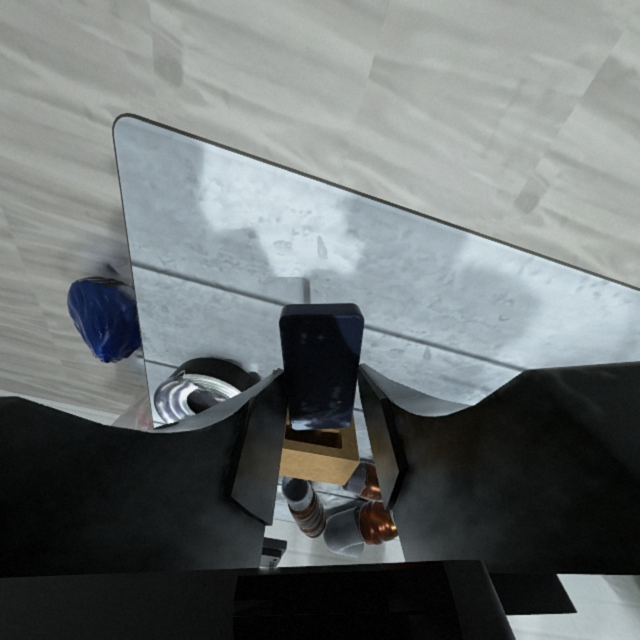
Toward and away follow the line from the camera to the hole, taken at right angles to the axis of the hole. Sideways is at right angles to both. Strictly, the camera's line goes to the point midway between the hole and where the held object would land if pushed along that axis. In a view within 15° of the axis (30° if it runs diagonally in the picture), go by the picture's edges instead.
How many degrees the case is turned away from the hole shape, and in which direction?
3° counterclockwise

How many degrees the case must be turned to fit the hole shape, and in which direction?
3° clockwise

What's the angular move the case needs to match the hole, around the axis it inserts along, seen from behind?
3 degrees clockwise

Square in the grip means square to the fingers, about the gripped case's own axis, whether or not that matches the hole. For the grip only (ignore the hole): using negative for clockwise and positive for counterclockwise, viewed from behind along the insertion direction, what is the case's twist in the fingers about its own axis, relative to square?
2°

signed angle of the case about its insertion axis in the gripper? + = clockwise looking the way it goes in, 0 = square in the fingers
-2°

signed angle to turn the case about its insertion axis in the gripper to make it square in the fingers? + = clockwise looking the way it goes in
+2°

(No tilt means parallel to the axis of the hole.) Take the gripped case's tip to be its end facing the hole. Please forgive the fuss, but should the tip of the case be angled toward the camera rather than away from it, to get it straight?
Yes

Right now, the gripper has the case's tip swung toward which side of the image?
Right
